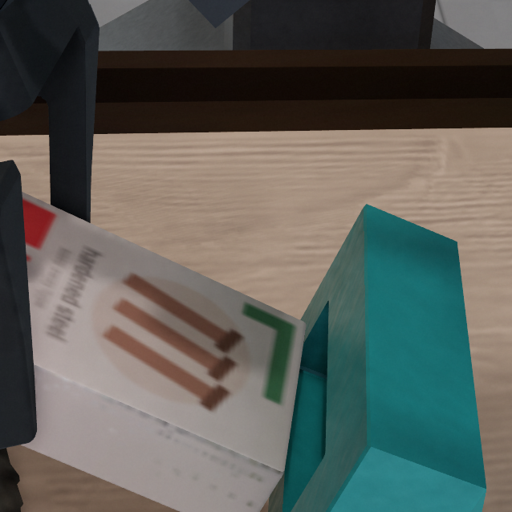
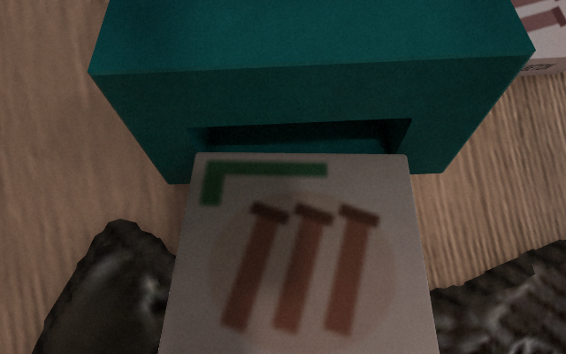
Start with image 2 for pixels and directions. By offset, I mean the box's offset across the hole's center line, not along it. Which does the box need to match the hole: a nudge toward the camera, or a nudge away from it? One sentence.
It needs a nudge toward the camera.

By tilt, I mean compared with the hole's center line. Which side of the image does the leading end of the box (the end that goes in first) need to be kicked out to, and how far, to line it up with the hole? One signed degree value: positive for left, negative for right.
3°

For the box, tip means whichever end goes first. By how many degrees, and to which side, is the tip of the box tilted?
3° to the right

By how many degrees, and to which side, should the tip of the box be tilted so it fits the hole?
3° to the left
